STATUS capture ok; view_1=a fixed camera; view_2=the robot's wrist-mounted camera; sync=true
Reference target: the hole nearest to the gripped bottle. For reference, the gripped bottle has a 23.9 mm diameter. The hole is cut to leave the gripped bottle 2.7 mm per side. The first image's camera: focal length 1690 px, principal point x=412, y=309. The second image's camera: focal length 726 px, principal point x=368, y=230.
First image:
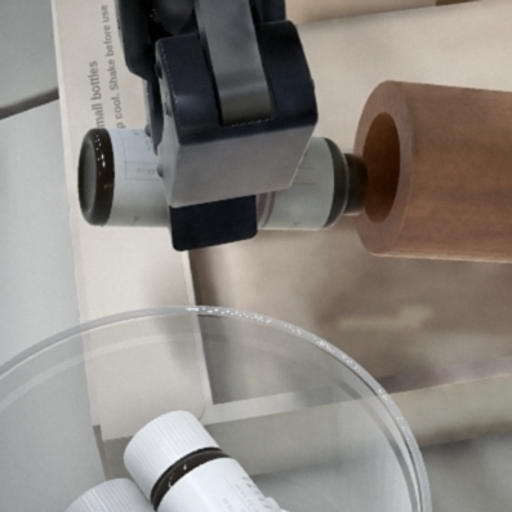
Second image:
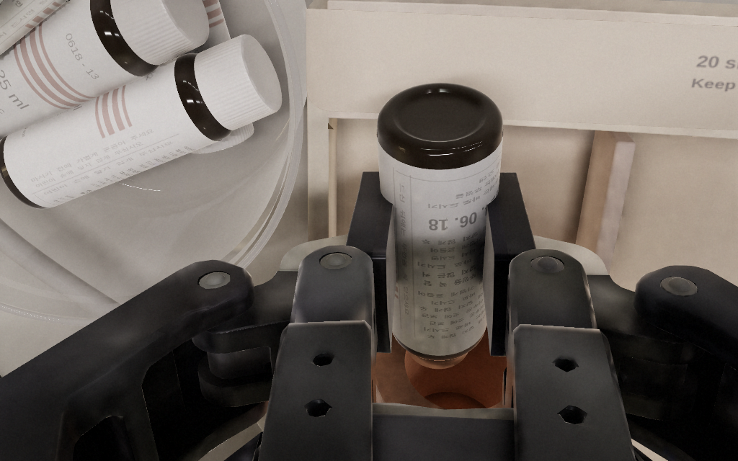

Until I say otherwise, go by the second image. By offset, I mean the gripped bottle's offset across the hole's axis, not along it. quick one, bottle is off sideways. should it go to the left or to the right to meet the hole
to the right

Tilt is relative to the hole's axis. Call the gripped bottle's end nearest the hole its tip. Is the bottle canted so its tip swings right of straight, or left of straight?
Right

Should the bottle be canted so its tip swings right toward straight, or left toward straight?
Left

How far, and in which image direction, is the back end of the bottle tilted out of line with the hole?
3° to the left
